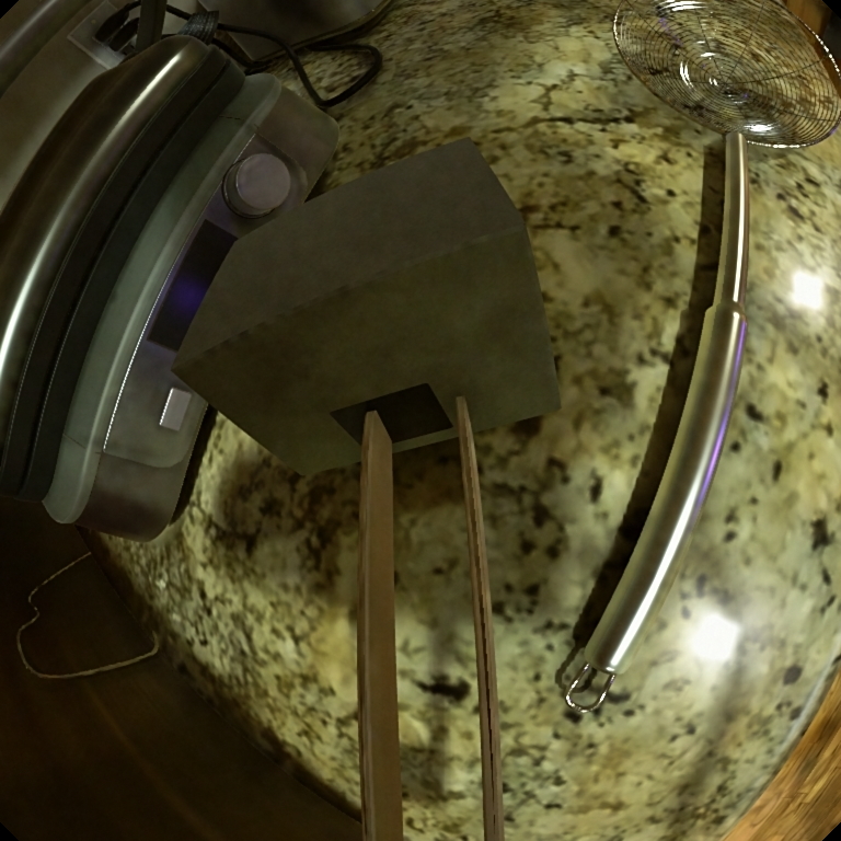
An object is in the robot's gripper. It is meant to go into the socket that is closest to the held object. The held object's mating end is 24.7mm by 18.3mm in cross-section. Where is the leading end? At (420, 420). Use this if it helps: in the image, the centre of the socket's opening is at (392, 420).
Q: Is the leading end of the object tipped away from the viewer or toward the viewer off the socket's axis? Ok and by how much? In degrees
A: away, 1.0°
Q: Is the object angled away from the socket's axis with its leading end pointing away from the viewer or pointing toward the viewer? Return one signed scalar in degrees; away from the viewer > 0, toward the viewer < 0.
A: +1.0
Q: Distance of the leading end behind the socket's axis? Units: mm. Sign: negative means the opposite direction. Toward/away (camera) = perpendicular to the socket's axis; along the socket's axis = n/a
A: -0.5
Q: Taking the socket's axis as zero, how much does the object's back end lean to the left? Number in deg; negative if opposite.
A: +1.4
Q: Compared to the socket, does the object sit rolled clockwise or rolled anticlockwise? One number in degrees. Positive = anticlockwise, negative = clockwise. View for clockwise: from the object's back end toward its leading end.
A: -8.7
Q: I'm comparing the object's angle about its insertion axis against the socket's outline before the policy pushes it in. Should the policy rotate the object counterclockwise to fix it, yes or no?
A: Yes.
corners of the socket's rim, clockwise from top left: (328, 412), (427, 382), (453, 427), (365, 450)
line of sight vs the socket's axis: 54.4°
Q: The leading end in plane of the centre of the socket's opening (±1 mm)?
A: yes
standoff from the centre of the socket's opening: 0.8 mm
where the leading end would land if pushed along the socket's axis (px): (420, 417)
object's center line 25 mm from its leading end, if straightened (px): (427, 511)
